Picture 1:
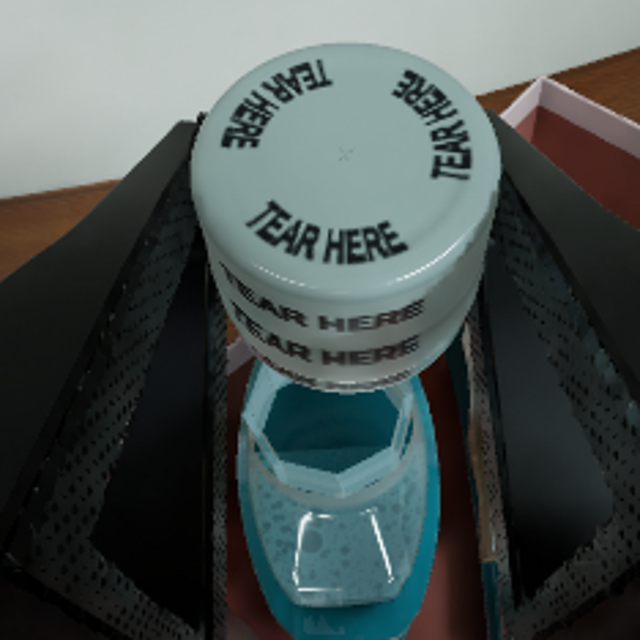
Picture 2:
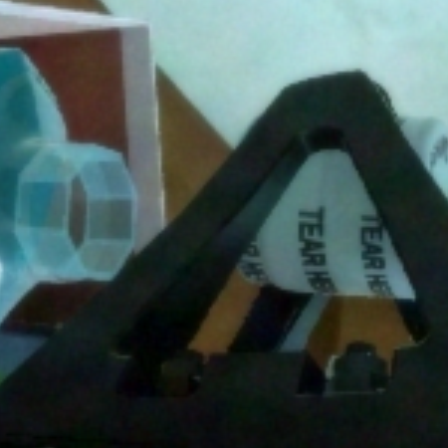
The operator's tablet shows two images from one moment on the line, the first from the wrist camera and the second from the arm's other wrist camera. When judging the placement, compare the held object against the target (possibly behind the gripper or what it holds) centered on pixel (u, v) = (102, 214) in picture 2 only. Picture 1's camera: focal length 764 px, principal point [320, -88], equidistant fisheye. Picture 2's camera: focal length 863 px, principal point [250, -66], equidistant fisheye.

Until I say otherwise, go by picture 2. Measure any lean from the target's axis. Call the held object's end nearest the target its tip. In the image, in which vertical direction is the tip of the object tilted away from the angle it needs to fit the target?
Up
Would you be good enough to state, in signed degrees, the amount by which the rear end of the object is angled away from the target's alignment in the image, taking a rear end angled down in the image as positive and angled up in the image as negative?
+5.4°
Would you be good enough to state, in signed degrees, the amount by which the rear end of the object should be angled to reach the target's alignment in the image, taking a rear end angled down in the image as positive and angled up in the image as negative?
-5.4°
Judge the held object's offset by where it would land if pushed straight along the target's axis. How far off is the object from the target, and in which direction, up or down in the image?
4 mm up
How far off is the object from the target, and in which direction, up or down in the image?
4 mm up
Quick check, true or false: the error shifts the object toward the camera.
False
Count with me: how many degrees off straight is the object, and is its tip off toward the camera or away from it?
2.5 degrees, away from the camera.
